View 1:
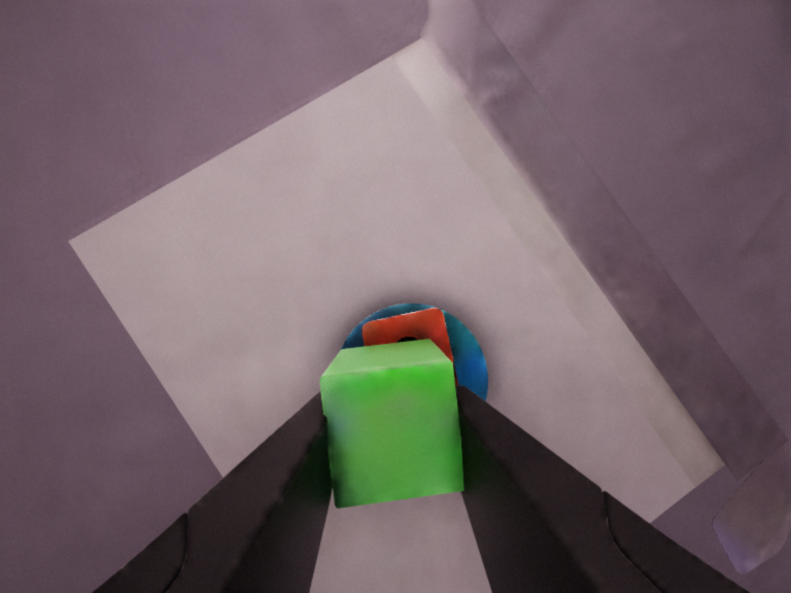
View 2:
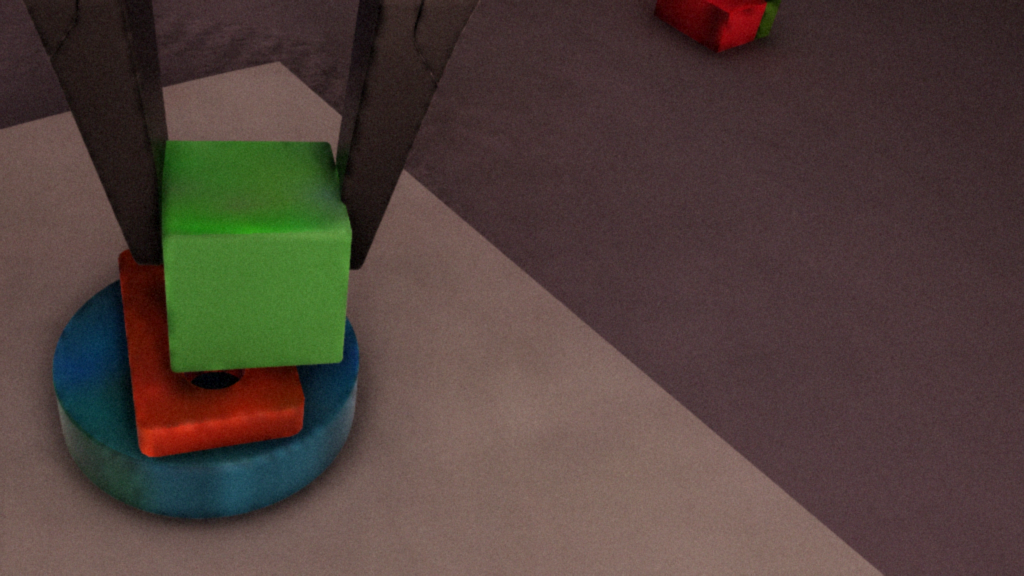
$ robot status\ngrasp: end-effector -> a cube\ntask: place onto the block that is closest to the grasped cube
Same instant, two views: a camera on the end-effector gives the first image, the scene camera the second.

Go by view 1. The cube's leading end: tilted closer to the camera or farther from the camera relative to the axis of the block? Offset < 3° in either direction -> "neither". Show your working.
Leading end at x=390, y=388
20 mm back along its center line: x=392, y=419
If it were straight, that would be at x=393, y=412
The difference has a component of 6.2 px farther from the camera
At about 4.49 px/mm, that's 6.2 / 4.49 = 1.4 mm
Its rear end leans asin(1.4 / 20) = 4° that way, so its leading end points closer to the camera
So: Closer
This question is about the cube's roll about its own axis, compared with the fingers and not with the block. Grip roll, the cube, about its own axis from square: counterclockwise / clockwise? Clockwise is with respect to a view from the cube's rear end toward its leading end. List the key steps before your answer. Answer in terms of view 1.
Across its leading end, its midline runs from x=345, y=394 to x=435, y=382
Square in the fingers, that would run from x=345, y=389 to x=436, y=386
So it's rolled about 5° counterclockwise
So: Counterclockwise
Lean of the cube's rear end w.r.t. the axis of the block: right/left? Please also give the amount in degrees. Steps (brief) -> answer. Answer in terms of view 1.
Leading end at x=390, y=388
20 mm back along its center line: x=392, y=419
If it were straight, that would be at x=393, y=412
The difference has a component of 2.0 px left
At about 4.45 px/mm, that's 2.0 / 4.45 = 0.4 mm
Its rear end leans asin(0.4 / 20) = 1° that way, so its leading end points right
So: 1° left
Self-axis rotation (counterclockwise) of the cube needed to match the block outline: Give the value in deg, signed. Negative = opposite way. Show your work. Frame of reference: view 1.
Across its leading end, its midline runs from x=345, y=394 to x=435, y=382
Matched to the block, that would run from x=346, y=398 to x=435, y=378
So it's rolled about 5° clockwise
So: 5
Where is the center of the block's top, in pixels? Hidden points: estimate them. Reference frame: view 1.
x=416, y=385
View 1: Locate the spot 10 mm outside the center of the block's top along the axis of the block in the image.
x=420, y=395
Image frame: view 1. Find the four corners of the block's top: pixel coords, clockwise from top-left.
x=359, y=323, x=442, y=305, x=473, y=447, x=388, y=468
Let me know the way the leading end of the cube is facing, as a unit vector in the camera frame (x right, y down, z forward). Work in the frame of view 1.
[-0.04, -0.02, 1.00]
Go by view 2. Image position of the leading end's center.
x=253, y=316
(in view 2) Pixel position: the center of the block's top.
x=206, y=322
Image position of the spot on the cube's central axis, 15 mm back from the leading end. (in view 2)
x=253, y=246
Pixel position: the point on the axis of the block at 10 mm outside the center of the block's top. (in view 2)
x=204, y=278
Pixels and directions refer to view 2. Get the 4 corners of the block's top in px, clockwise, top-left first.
x=115, y=248, x=262, y=235, x=309, y=406, x=136, y=432
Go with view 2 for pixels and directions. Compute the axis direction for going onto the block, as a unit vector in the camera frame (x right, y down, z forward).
[-0.17, 0.74, 0.65]
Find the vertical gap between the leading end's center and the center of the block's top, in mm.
1.3
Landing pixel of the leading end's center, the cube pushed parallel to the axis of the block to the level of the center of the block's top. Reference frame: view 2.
x=253, y=321
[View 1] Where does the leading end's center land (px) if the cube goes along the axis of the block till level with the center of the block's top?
x=390, y=387
